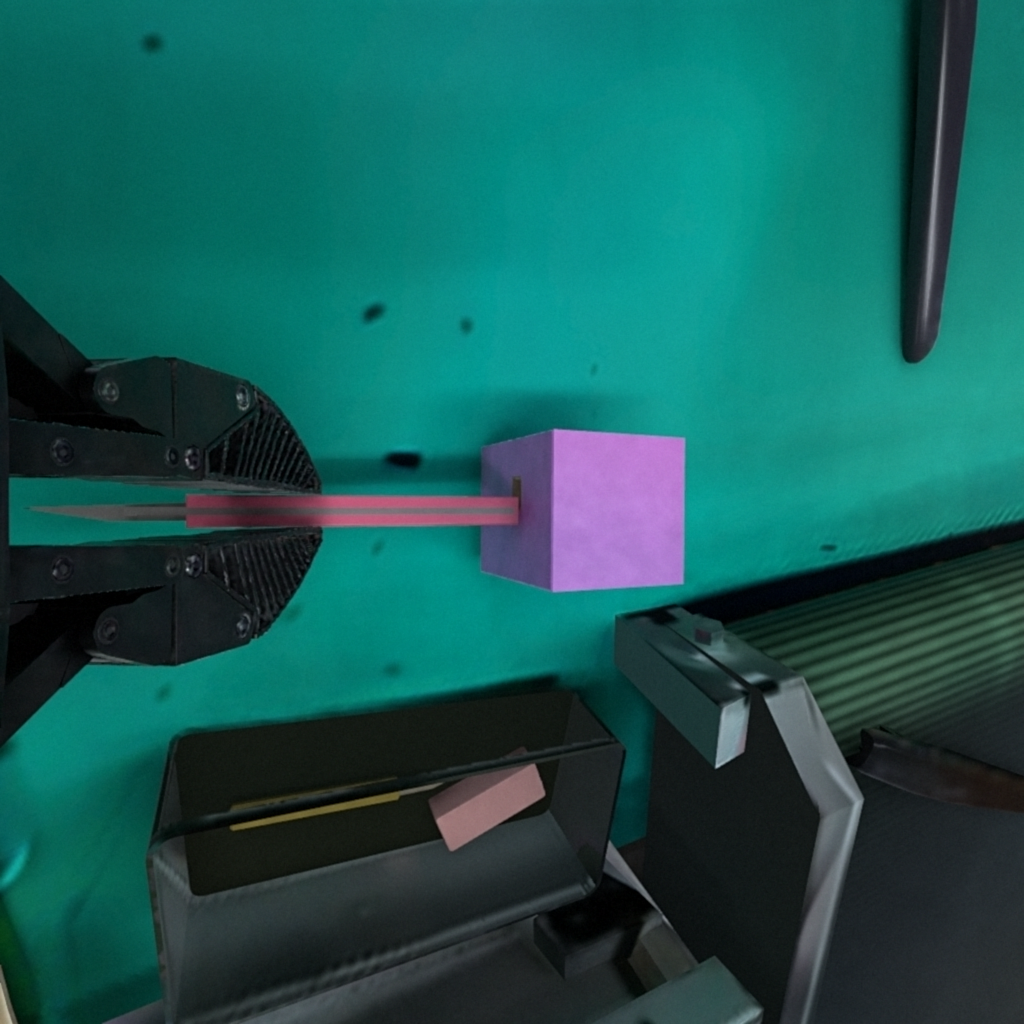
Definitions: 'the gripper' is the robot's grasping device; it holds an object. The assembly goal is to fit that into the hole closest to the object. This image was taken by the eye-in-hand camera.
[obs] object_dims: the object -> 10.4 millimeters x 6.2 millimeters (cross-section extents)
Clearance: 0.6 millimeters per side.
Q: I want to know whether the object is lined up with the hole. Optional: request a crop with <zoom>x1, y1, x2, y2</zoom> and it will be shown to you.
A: <zoom>440, 450, 560, 570</zoom>
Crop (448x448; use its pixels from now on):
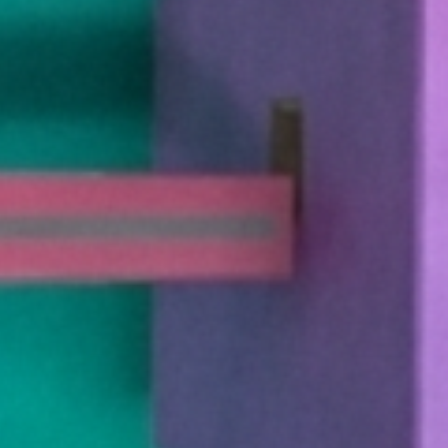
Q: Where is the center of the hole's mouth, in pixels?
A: (286, 163)
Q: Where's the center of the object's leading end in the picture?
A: (284, 226)
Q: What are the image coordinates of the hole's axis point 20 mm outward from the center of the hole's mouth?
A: (103, 160)
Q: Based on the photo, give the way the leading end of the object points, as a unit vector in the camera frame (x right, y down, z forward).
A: [0.93, 0.00, 0.36]
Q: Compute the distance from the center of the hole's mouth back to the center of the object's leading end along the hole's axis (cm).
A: 0.13
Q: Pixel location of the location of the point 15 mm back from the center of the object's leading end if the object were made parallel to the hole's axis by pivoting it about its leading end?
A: (146, 225)
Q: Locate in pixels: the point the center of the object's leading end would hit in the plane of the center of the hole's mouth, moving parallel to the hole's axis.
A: (296, 226)
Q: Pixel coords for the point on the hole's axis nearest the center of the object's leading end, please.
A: (275, 163)
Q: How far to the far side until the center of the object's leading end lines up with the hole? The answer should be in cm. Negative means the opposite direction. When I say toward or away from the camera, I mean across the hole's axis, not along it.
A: 0.24
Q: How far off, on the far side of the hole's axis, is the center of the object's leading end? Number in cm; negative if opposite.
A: -0.24
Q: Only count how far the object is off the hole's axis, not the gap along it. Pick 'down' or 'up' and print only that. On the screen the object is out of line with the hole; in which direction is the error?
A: down
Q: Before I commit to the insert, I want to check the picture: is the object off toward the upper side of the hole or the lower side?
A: It's off toward the lower side in the picture.
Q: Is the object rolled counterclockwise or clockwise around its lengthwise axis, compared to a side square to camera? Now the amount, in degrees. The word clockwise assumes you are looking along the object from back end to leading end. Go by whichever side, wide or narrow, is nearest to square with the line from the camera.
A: 1 degree clockwise
